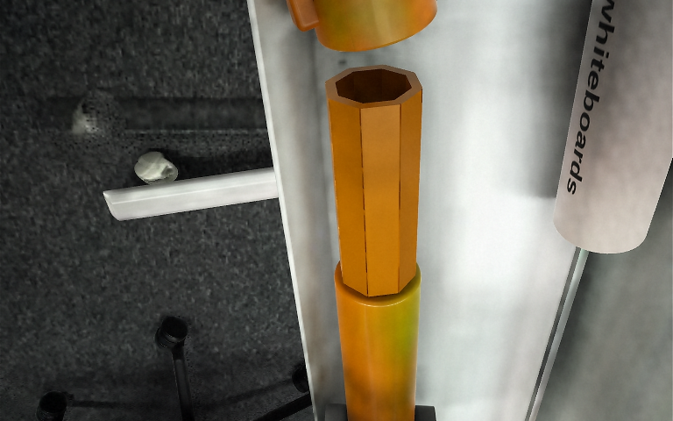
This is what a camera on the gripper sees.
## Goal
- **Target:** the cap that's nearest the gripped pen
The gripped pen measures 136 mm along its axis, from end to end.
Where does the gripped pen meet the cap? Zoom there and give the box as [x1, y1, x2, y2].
[190, 0, 550, 360]
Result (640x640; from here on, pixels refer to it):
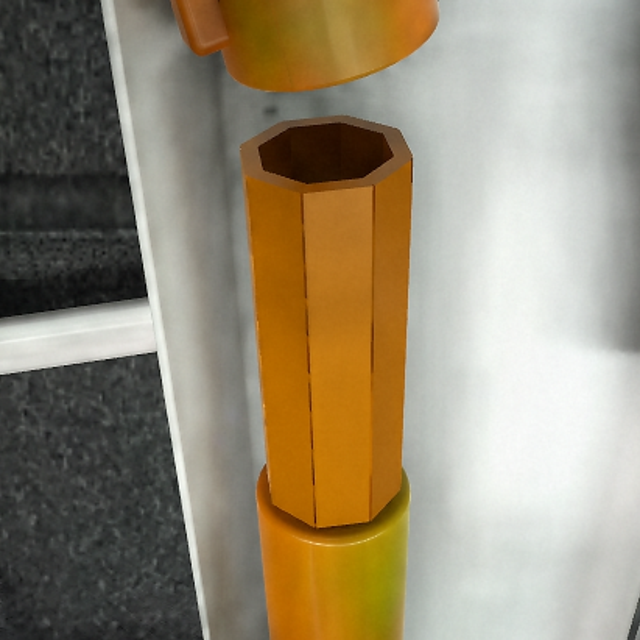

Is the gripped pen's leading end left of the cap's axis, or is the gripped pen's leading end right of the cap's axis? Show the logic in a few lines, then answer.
Leading end at (324, 151), cap at (331, 41)
Gap along the axis ≈ 7.2 mm
Pushed straight in, it lands at (304, 64)
Its miss has a component of 31.4 px left
Scale that way ≈ 13.65 px/mm
Offset = 31.4 / 13.65 = 2.3 mm
Answer: Left

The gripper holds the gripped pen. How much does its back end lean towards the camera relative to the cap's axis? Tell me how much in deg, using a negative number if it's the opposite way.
2

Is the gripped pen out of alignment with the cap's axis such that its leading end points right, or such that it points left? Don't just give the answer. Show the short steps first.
Leading end at (324, 151)
50 mm back along its center line: (334, 571)
If it were straight, that would be at (416, 550)
The difference has a component of 83.7 px left
At about 9.04 px/mm, that's 83.7 / 9.04 = 9.3 mm
Its back end leans asin(9.3 / 50) = 11° that way, so its leading end points right
Answer: Right

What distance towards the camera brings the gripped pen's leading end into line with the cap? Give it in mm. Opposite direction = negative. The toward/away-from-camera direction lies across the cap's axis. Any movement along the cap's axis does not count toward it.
-3.0
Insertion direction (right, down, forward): [-0.25, -0.73, -0.63]
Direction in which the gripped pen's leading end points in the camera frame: [-0.06, -0.78, -0.62]
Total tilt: 11 deg
